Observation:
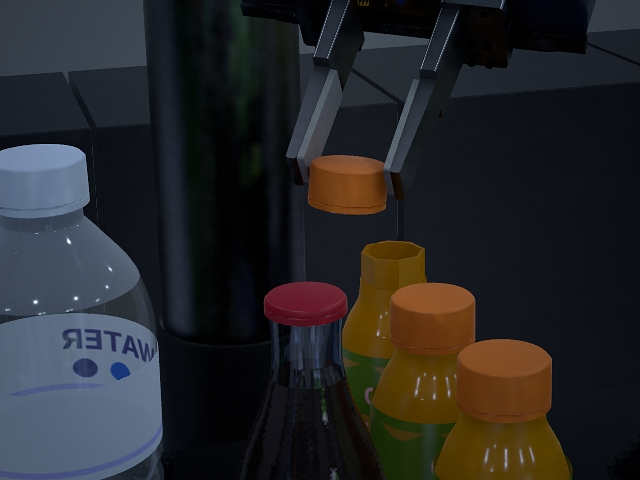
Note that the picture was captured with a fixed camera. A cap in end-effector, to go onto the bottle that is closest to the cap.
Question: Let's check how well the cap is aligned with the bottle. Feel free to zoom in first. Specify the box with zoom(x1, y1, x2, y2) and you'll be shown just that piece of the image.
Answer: zoom(220, 110, 450, 340)
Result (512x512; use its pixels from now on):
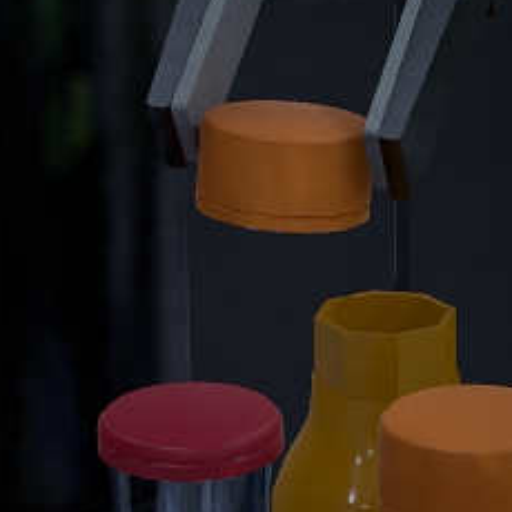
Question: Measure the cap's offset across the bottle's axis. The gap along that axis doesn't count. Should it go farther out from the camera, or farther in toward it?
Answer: Farther out from the camera, 5.6 mm.
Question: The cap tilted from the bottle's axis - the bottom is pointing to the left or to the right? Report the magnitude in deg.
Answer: 4.9° left
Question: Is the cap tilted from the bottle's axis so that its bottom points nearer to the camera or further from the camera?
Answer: Nearer
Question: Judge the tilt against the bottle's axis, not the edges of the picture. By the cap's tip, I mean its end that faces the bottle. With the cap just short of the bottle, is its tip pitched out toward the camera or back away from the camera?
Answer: Out toward the camera
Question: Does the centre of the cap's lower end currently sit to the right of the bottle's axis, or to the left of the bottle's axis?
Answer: Left
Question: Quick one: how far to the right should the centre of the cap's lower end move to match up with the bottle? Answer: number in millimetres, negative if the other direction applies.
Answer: 19.1
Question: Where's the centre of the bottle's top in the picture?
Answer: x=385, y=312
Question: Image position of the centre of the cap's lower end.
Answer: x=282, y=212
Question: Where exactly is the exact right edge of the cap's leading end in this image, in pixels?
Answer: x=369, y=218
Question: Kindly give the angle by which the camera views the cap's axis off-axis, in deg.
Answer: 76.0
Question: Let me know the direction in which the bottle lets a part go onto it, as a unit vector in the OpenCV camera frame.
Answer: [0.02, 0.95, 0.32]
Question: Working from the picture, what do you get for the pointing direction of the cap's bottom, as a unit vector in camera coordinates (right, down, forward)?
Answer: [-0.06, 0.96, 0.27]
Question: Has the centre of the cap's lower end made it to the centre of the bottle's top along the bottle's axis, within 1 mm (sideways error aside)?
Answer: No
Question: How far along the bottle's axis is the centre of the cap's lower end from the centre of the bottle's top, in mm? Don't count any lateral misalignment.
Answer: 21.9 mm
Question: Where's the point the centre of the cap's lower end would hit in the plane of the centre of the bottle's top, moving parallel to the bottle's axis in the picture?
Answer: x=284, y=323
